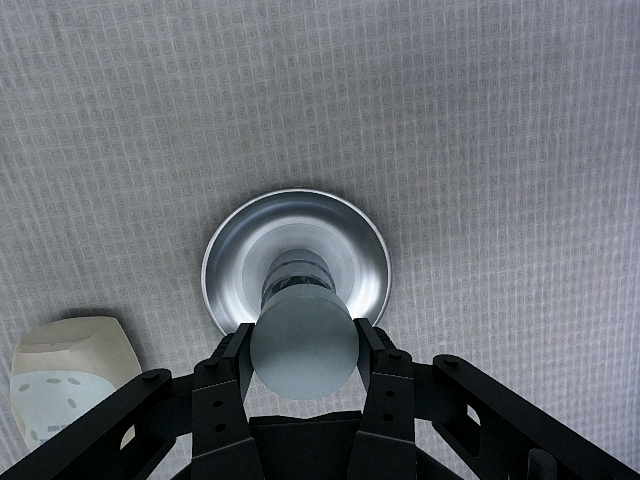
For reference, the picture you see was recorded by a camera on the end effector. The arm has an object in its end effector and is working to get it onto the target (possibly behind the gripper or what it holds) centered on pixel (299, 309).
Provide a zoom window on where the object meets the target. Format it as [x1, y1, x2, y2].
[220, 230, 410, 420]
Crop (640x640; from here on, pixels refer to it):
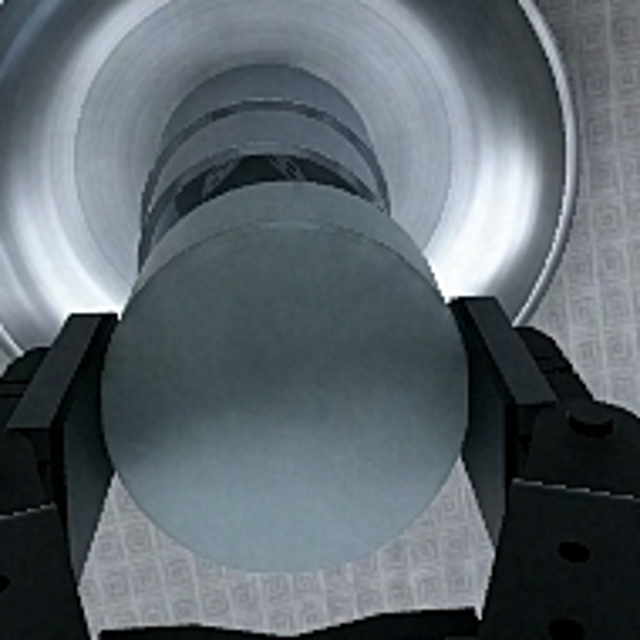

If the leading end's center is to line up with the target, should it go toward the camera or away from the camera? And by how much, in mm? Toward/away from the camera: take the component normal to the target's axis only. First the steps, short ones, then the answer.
Leading end at (286, 337), target at (267, 266)
Gap along the axis ≈ 14.4 mm
Pushed straight on, it lands at (284, 295)
Its miss has a component of 30.2 px away from the camera
Scale that way ≈ 5.31 px/mm
Offset = 30.2 / 5.31 = 5.7 mm
Final answer: 5.7 mm toward

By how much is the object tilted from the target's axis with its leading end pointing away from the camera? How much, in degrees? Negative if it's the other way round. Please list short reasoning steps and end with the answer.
If it were straight, the object would be seen about 29° from end-on
It's seen about 23° from end-on
Its tail end leans 29 - 23 = 6° toward the camera, so its leading end points away from the camera
Final answer: 6

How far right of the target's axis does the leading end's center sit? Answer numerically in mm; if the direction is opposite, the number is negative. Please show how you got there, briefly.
Leading end at (286, 337), target at (267, 266)
Gap along the axis ≈ 14.4 mm
Pushed straight on, it lands at (284, 295)
Its miss has a component of 15.5 px right
Scale that way ≈ 5.73 px/mm
Offset = 15.5 / 5.73 = 2.7 mm
Final answer: 2.7

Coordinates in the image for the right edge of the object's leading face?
(445, 328)

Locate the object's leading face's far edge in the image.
(291, 489)

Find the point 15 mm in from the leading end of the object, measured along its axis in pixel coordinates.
(287, 379)

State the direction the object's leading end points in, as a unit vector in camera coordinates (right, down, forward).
[-0.06, -0.10, 0.99]

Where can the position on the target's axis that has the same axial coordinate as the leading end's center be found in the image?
(268, 305)

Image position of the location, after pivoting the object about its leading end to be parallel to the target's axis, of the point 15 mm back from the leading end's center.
(289, 389)
